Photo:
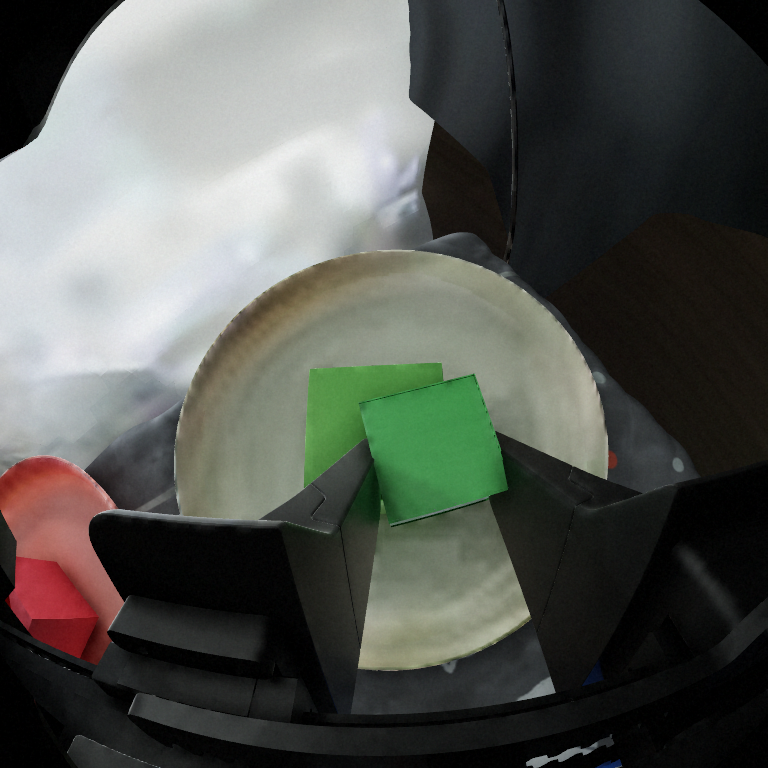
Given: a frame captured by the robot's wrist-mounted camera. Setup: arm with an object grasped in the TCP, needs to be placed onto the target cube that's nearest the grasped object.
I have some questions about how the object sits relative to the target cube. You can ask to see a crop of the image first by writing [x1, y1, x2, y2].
[200, 350, 610, 760]
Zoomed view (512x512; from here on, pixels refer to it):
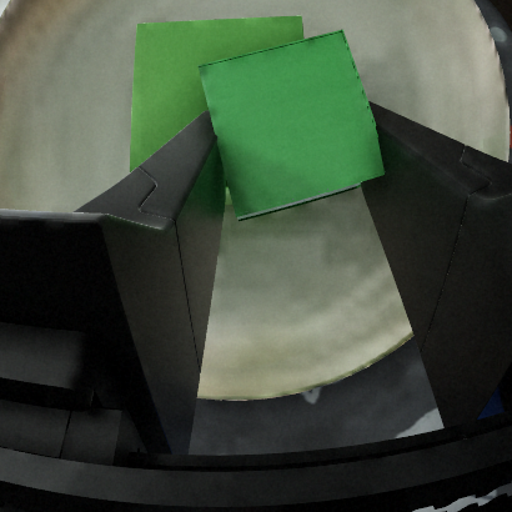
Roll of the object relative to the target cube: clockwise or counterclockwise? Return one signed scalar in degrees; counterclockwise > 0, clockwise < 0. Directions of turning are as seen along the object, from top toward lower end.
13
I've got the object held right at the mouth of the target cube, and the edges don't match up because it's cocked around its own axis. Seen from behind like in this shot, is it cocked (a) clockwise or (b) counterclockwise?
b
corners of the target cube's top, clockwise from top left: (136, 22), (302, 14), (314, 185), (127, 188)
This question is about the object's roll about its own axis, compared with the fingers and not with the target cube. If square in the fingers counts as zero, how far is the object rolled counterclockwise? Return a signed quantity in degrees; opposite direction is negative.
12
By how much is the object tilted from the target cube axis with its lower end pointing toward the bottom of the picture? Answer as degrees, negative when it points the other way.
-2
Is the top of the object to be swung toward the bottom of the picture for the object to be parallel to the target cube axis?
no
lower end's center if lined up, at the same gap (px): (216, 92)
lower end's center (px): (283, 147)
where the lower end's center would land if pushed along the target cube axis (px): (282, 151)
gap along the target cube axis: 5 mm
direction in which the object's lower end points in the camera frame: [0.03, 0.38, 0.92]
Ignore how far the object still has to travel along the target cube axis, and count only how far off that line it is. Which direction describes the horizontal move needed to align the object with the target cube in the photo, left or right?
Left
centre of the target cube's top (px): (218, 98)
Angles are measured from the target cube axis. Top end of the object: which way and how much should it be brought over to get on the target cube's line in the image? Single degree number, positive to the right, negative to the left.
-3°
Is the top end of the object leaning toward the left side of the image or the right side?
Right side
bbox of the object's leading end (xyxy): [209, 76, 358, 221]
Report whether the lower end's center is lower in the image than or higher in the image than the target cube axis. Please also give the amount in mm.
lower, 15 mm
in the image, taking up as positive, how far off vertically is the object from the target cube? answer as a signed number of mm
-15 mm
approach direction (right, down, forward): [0.08, 0.41, 0.91]
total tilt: 3 degrees
